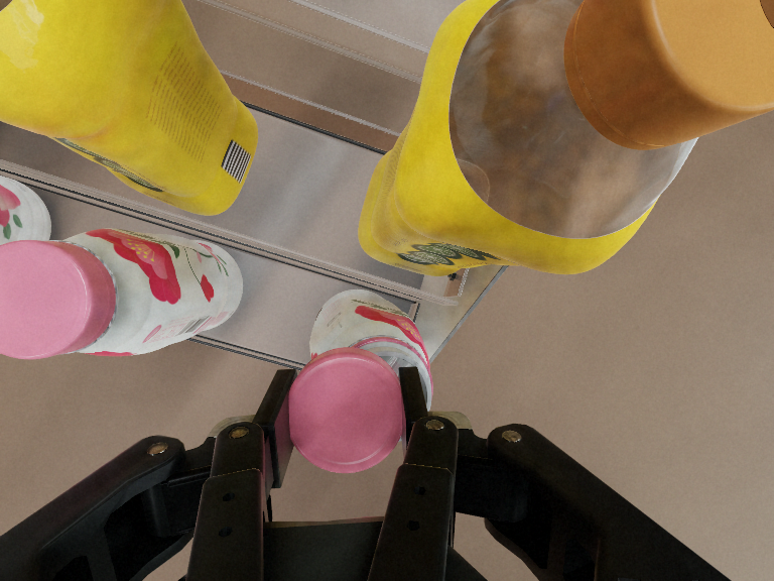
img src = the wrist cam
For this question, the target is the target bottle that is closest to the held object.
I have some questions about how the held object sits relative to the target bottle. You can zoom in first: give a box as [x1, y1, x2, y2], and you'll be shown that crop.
[210, 290, 490, 570]
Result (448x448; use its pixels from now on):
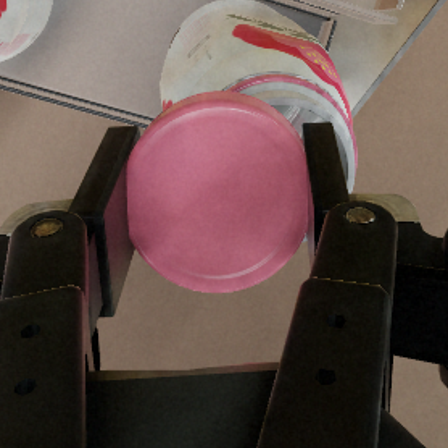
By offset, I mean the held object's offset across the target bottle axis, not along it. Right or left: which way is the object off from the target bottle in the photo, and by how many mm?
Left, 13.6 mm
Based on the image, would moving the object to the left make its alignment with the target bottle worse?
Yes
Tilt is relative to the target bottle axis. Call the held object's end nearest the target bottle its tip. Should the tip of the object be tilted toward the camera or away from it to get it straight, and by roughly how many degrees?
Toward the camera, 3°
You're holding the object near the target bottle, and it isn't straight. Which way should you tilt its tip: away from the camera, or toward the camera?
toward
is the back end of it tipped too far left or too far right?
left
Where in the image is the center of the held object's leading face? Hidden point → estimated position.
(220, 182)
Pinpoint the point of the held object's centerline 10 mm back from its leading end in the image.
(217, 195)
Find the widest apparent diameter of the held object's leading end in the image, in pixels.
184 px
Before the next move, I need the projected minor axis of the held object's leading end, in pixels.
182 px
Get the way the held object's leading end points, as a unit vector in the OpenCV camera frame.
[-0.03, -0.01, 1.00]
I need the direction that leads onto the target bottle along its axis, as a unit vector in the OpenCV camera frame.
[-0.12, -0.04, 0.99]
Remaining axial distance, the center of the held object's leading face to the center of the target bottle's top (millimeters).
3.8 mm
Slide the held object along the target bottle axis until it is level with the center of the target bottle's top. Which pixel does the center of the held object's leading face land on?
(220, 177)
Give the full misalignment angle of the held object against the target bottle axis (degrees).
6 deg
